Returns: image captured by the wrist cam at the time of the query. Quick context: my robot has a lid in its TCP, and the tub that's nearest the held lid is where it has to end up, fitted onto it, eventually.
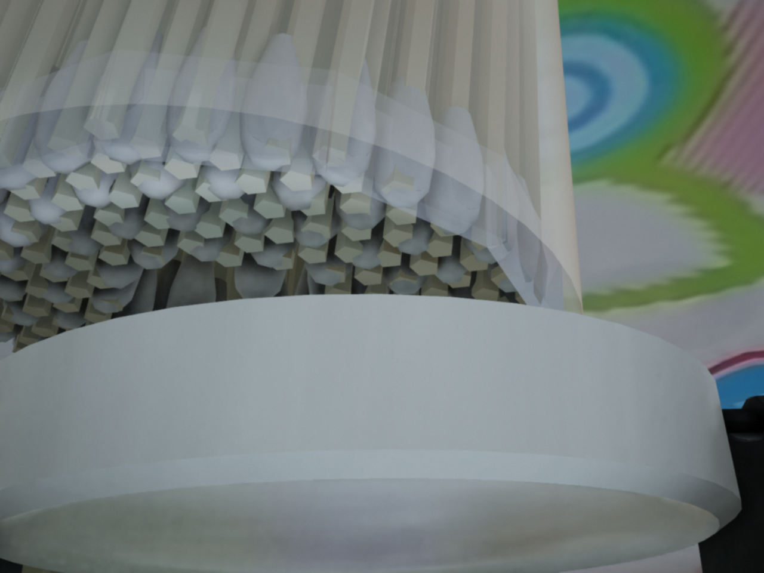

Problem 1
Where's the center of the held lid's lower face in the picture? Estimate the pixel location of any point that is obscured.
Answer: (352, 432)

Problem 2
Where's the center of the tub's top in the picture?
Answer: (242, 343)

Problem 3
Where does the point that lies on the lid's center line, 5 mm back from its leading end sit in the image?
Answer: (353, 495)

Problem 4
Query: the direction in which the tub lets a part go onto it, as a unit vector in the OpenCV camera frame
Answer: [0.05, -0.87, 0.50]

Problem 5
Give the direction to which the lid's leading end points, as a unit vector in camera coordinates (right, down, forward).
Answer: [-0.03, -0.91, 0.41]

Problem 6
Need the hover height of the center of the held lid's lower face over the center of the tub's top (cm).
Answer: 0.60 cm

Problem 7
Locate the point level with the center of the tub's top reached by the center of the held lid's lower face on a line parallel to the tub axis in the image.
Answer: (357, 363)

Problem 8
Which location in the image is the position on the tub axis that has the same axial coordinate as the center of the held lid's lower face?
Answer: (232, 413)

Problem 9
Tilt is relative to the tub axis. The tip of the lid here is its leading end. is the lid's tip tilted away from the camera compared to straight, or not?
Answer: no

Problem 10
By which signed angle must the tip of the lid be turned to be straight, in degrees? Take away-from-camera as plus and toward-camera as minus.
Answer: +5°

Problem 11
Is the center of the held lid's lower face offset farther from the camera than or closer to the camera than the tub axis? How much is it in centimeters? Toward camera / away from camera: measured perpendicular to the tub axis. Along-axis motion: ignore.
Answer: Farther, 0.14 cm

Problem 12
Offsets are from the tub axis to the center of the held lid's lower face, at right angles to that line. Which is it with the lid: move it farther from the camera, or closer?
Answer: Move it closer to the camera, 1.4 mm.

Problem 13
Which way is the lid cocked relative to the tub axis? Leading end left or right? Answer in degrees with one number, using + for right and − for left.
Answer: -6
